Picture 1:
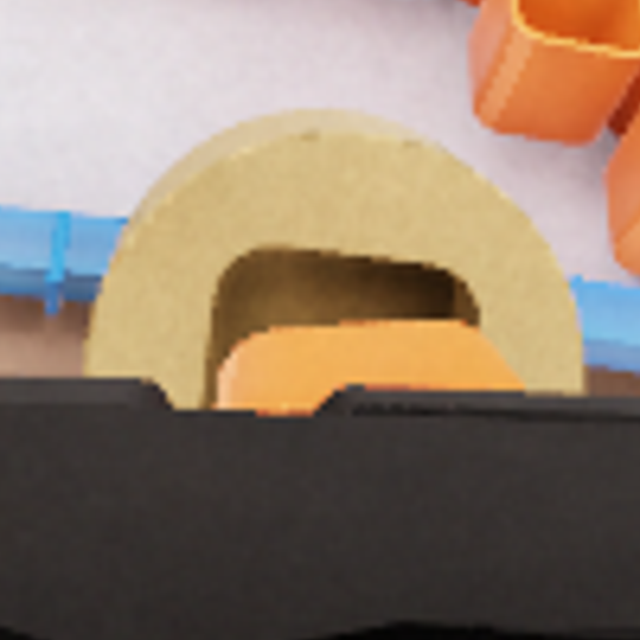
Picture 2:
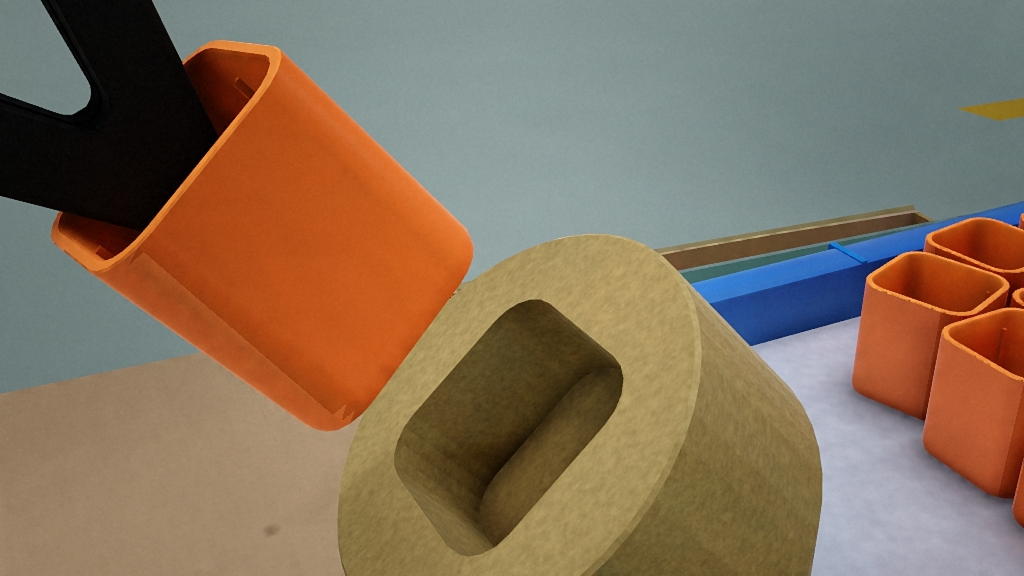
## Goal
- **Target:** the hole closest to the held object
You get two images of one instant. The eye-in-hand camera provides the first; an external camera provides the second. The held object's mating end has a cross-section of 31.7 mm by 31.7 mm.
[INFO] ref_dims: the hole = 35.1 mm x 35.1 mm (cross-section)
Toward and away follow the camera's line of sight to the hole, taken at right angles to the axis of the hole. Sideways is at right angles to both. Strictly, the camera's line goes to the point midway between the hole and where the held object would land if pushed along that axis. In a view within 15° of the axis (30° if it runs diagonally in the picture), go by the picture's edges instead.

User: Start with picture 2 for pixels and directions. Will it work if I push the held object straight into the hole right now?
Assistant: No. Turn the held object 10.9 degrees clockwise, as seen from its rear end. Then slide it straight in.
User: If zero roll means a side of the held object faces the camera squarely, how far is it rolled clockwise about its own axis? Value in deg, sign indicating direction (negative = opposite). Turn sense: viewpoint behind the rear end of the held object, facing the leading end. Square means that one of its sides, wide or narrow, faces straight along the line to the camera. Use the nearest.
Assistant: -5.8
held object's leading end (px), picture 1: [363, 458]
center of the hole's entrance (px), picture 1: [337, 385]
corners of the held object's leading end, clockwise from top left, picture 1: [214, 331], [496, 313], [501, 577], [235, 595]
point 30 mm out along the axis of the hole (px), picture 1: [359, 458]
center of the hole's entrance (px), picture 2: [501, 419]
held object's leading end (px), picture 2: [364, 315]
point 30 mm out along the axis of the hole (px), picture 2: [359, 309]
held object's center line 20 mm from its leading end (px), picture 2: [253, 224]
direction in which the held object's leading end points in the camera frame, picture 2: [0.61, 0.57, 0.55]
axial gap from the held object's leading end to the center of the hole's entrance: 29.1 mm
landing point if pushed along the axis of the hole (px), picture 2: [501, 422]
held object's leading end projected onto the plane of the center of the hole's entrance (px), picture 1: [341, 387]
